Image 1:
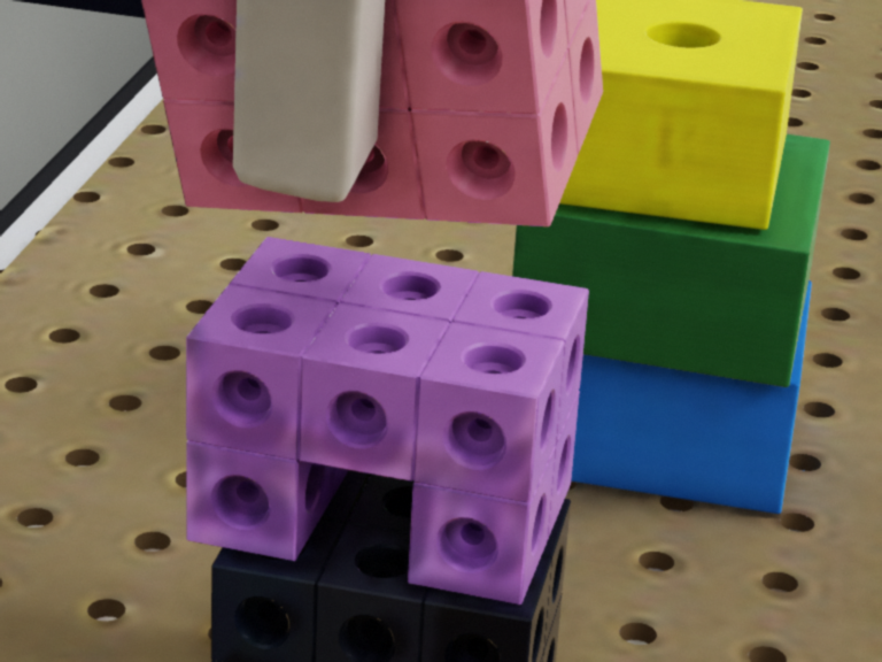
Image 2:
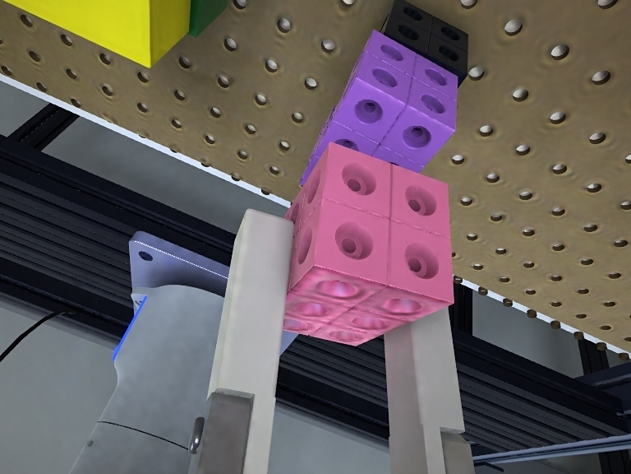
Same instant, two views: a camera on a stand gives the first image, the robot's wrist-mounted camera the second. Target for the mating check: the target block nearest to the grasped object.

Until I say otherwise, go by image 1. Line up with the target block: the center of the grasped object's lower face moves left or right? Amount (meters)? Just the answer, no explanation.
0.0005 m right
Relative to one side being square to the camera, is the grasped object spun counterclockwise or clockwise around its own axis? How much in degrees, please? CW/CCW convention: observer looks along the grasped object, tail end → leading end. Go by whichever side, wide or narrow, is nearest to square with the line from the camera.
20 deg clockwise
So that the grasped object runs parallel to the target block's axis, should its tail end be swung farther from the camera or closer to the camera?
farther
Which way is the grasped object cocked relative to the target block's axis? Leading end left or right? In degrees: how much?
9 deg right
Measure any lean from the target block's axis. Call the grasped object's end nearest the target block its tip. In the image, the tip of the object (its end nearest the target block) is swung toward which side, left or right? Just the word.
right
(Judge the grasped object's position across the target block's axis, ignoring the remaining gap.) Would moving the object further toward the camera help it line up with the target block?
Yes
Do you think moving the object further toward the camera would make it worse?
No
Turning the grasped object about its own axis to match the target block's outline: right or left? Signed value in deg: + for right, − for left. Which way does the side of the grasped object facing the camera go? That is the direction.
1
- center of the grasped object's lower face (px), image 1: (398, 149)
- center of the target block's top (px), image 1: (393, 310)
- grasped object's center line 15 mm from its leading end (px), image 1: (387, 68)
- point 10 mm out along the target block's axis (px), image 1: (396, 257)
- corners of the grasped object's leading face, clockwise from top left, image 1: (265, 79), (603, 92), (550, 228), (184, 208)
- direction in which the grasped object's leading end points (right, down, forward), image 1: [0.11, 0.80, 0.59]
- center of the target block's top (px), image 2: (367, 161)
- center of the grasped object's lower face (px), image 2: (349, 210)
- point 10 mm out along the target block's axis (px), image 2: (363, 177)
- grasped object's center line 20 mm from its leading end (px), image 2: (345, 259)
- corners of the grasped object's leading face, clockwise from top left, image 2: (330, 140), (448, 183), (362, 255), (275, 230)
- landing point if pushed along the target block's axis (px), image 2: (363, 161)
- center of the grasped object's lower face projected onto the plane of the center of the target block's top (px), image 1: (391, 306)
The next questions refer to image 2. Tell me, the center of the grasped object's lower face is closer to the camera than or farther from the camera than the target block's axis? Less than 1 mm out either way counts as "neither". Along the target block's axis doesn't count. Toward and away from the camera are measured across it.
neither
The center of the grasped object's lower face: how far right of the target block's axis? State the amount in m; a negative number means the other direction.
-0.0017
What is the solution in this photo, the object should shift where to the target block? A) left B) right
B
